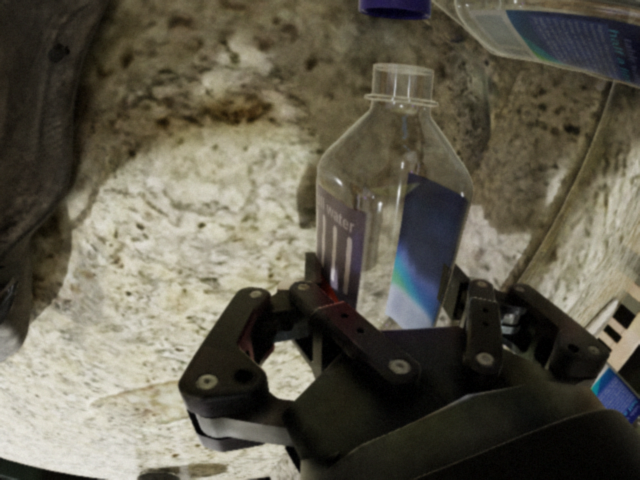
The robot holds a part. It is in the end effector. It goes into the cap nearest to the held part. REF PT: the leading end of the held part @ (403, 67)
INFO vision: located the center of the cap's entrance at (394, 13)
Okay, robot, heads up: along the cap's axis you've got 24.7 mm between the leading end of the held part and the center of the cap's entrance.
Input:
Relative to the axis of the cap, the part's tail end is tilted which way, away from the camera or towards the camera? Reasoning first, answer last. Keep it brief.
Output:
If it were straight, the part would be seen about 90° from end-on
It's seen about 84° from end-on
Its tail end leans 90 - 84 = 6° towards the camera, so its leading end points away from the camera
So: towards
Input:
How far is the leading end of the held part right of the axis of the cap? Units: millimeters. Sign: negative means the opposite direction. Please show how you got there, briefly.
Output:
Leading end at (403, 67), cap at (394, 13)
Gap along the axis ≈ 24.7 mm
Pushed straight in, it lands at (406, 11)
Its miss has a component of 11.8 px right
Scale that way ≈ 2.39 px/mm
Offset = 11.8 / 2.39 = 4.9 mm
So: 4.9
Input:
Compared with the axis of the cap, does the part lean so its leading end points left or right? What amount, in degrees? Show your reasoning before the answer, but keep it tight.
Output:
Leading end at (403, 67)
50 mm back along its center line: (393, 179)
If it were straight, that would be at (393, 176)
The difference has a component of 0.0 px right
At about 2.18 px/mm, that's 0.0 / 2.18 = 0.0 mm
Its tail end leans asin(0.0 / 50) = 0° that way
So: 0°
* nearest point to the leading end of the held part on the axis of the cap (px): (392, 66)
